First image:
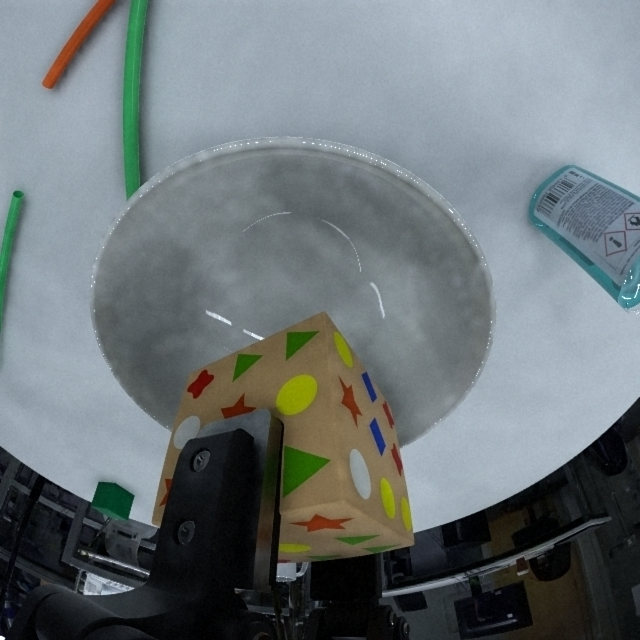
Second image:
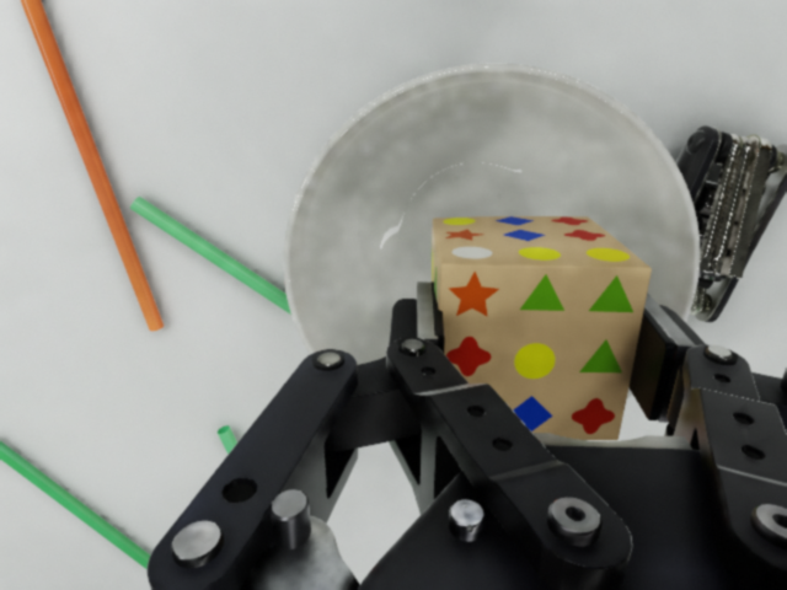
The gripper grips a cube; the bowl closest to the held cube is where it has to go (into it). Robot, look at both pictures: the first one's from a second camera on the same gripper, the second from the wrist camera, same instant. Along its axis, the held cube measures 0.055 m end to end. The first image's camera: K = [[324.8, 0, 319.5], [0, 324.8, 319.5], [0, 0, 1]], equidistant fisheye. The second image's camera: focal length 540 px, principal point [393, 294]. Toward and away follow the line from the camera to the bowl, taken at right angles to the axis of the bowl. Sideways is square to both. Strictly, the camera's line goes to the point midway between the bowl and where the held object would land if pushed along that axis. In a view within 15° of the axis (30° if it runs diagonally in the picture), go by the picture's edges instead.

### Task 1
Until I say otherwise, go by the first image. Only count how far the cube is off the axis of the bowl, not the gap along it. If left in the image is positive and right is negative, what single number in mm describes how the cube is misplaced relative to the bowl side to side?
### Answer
-4 mm
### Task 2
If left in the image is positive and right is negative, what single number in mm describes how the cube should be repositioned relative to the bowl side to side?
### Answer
+4 mm
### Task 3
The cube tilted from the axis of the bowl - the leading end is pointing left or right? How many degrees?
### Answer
left, 1°
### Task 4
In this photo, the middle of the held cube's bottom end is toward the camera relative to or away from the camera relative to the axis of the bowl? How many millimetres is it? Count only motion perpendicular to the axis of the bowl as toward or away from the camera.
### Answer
away, 5 mm
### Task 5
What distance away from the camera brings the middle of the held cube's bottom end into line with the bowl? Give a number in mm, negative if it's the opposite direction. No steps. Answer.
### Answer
-5
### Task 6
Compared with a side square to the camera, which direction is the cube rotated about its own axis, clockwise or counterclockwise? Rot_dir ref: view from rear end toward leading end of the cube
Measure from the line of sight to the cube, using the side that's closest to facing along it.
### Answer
counterclockwise
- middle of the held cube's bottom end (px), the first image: [295, 391]
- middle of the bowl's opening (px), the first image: [285, 372]
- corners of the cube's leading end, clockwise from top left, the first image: [189, 370], [326, 307], [391, 406], [275, 443]
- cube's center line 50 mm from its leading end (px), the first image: [291, 530]
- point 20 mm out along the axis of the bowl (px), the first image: [280, 418]
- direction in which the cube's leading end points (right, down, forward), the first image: [-0.03, -0.61, 0.79]
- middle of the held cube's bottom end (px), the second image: [505, 287]
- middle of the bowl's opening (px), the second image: [485, 284]
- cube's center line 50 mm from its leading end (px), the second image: [531, 351]
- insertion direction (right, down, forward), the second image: [0.05, -0.39, 0.92]
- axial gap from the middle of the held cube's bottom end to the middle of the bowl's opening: 4 mm
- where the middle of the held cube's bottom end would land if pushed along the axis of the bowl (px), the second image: [503, 283]
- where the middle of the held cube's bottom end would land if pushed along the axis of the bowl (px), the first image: [295, 382]
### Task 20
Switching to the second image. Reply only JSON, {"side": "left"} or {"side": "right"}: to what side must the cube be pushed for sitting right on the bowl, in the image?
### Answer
{"side": "left"}
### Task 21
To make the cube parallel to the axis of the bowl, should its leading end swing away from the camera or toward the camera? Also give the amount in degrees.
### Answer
toward, 1°
